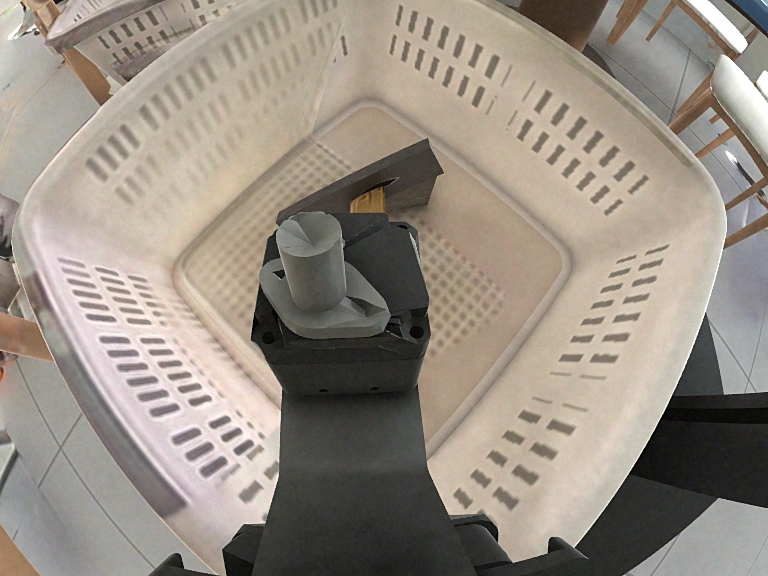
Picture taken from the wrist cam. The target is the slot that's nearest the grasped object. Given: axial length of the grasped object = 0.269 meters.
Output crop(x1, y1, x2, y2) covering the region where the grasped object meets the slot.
crop(310, 150, 420, 260)
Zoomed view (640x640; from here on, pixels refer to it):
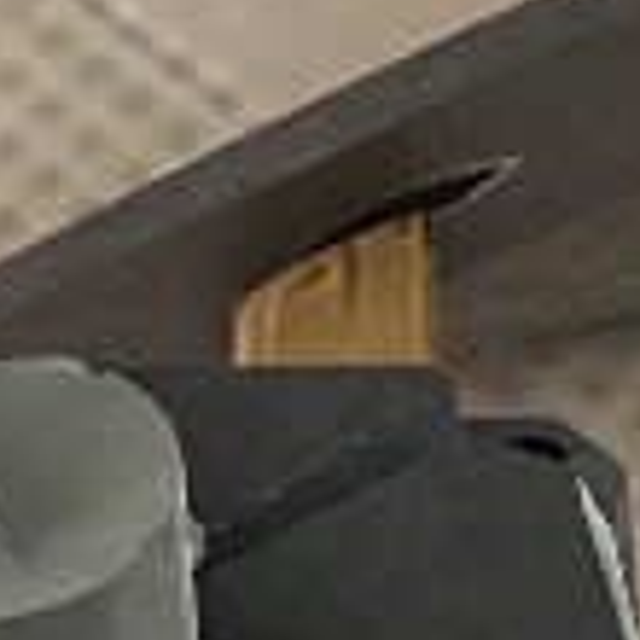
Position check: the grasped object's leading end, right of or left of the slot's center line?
left
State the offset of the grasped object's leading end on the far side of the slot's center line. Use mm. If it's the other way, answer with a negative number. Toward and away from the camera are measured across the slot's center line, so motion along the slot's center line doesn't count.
6
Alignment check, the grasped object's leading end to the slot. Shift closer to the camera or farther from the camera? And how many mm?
closer, 6 mm
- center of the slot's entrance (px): [397, 213]
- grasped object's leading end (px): [331, 256]
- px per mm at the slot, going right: 7.0
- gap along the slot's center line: 3 mm
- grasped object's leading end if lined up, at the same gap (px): [397, 225]
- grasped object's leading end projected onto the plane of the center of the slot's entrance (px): [331, 244]
